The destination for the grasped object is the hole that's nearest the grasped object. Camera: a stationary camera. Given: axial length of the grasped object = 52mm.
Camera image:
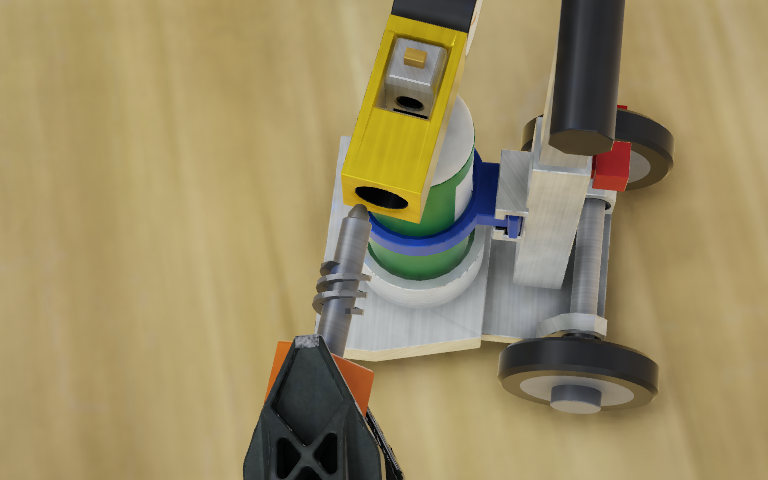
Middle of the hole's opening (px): [381, 199]
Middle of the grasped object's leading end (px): [361, 205]
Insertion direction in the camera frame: [0.27, -0.91, 0.30]
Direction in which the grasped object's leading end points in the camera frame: [0.21, -0.95, 0.25]
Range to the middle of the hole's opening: 35.7 cm
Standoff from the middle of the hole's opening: 3.1 mm
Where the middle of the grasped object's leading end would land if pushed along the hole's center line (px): [364, 192]
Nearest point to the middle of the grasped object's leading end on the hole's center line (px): [377, 211]

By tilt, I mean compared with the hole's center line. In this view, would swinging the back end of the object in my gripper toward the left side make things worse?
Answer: No

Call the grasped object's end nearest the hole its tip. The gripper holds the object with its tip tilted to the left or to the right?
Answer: The tip is tilted to the left.
